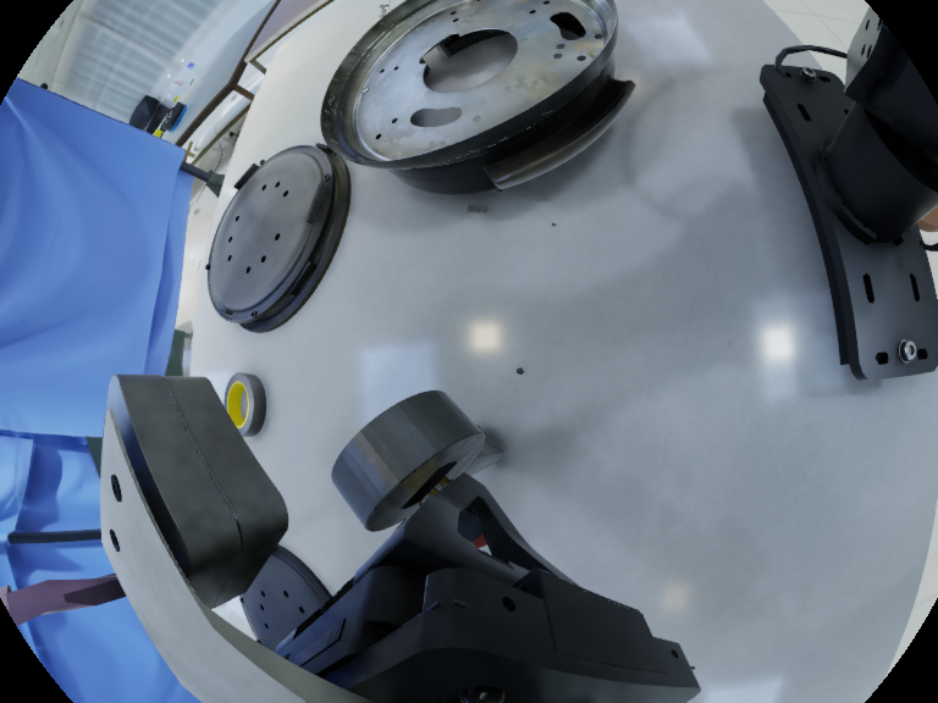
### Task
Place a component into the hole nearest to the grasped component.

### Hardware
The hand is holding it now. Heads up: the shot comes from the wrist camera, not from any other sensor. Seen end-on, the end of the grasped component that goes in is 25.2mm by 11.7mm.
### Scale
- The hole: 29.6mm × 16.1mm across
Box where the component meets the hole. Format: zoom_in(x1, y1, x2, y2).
zoom_in(380, 430, 520, 570)
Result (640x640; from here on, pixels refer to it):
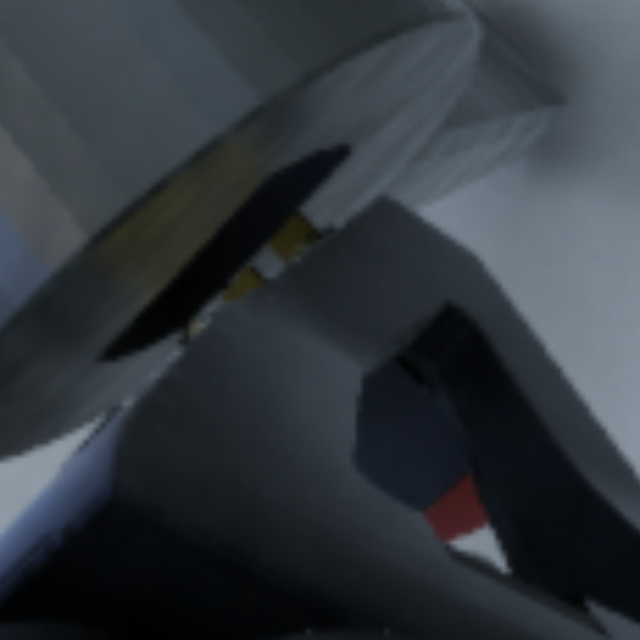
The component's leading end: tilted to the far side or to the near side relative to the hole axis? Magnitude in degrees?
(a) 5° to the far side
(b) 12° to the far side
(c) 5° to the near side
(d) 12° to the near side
c
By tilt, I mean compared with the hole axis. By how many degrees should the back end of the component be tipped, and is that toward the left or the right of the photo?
3°, toward the left.
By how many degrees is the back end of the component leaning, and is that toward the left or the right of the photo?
3°, toward the right.
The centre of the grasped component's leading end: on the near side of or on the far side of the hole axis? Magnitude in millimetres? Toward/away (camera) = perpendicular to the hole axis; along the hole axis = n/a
Hard to tell from this view: somewhere between 1.0 mm to the near side and 9.0 mm to the far side. A closer look or another angle would help.
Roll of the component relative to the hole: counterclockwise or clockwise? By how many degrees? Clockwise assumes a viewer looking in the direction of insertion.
Counterclockwise, 8°
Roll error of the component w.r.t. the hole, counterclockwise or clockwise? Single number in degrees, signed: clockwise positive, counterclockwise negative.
-8
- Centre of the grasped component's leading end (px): [235, 280]
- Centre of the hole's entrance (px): [224, 257]
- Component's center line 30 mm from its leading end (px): [469, 510]
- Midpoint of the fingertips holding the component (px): [306, 366]
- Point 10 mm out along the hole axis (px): [297, 341]
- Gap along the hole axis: 1.3 mm
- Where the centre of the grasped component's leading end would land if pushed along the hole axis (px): [226, 269]
